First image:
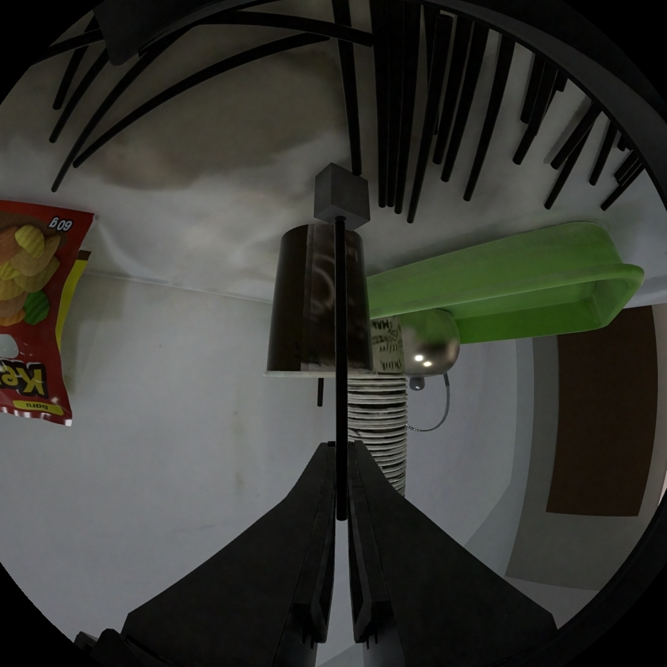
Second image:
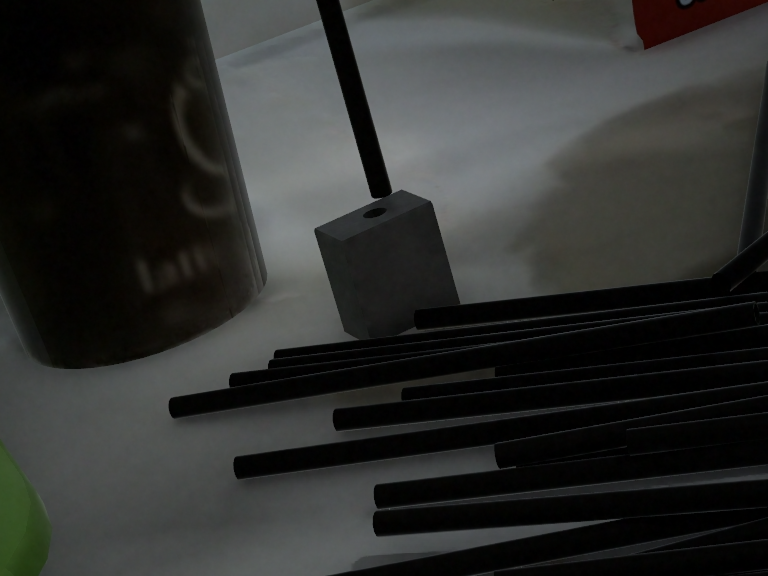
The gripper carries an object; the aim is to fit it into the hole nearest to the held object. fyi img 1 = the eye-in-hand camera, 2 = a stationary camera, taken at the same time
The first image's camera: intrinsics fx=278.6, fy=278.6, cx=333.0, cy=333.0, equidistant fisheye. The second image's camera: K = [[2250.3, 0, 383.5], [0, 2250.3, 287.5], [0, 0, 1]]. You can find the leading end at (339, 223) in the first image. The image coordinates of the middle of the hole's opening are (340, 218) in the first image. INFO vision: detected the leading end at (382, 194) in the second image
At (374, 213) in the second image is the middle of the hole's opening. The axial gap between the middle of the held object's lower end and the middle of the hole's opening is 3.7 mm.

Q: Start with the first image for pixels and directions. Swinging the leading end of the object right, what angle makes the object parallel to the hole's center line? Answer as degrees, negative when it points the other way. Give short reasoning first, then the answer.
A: Leading end at (339, 223)
50 mm back along its center line: (341, 347)
If it were straight, that would be at (340, 347)
The difference has a component of 1.2 px right
At about 2.82 px/mm, that's 1.2 / 2.82 = 0.4 mm
Its rear end leans asin(0.4 / 50) = 0° that way
Answer: 0

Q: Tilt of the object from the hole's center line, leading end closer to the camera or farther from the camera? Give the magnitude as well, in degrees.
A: 1° farther

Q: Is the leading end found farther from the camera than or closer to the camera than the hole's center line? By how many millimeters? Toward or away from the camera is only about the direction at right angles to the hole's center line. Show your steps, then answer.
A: The first image: leading end at (339, 223), hole at (340, 218)
The second image: leading end at (382, 194), hole at (374, 213)
Let g be the gap along the axis, d the offset away from the first image's camera, and s the offset to the right in the first image
s ≈ -0.3 mm
In the first image it looks 1.8 mm out along the axis: 0.85 g + 0.53 d = 1.8
In the second image it looks 2.4 mm across the axis (right is positive): -0.87 d - 0.5 s = 2.4
Solving: g = 3.7 mm, d = -2.6 mm
Answer: 2.6 mm closer
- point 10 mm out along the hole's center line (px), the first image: (340, 239)
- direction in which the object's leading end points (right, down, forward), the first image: [-0.01, -0.99, 0.15]
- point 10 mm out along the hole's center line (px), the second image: (361, 166)
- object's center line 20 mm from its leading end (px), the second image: (355, 99)
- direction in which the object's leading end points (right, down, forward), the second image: [0.25, 0.89, 0.38]
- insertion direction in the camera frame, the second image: [0.26, 0.89, 0.37]
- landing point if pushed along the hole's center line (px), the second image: (387, 211)
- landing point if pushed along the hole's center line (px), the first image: (339, 215)

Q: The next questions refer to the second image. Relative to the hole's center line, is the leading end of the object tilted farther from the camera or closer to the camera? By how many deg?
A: 1° farther

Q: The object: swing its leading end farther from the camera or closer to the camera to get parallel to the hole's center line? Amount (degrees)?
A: 1° closer
